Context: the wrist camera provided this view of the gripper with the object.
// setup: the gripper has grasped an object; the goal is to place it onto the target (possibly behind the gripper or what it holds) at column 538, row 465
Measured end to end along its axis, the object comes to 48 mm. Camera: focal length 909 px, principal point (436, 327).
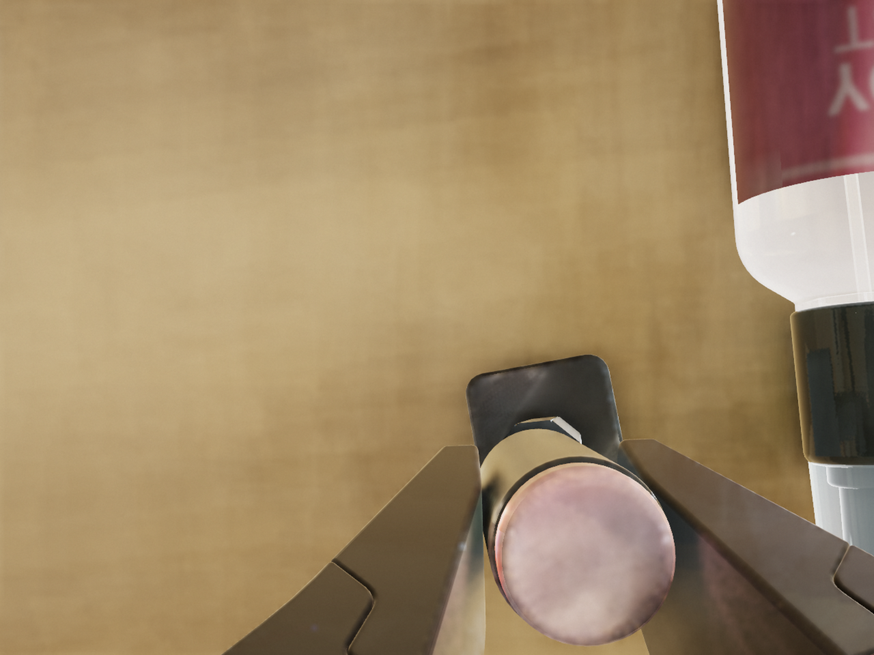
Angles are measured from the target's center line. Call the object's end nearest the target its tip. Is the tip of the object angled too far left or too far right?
Too far left
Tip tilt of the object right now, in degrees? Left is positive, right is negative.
+8°
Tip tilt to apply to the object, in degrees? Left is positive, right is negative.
-8°
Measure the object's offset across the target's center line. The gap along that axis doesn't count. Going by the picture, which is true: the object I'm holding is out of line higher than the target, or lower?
lower
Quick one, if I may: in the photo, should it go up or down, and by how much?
Up, 3.5 mm
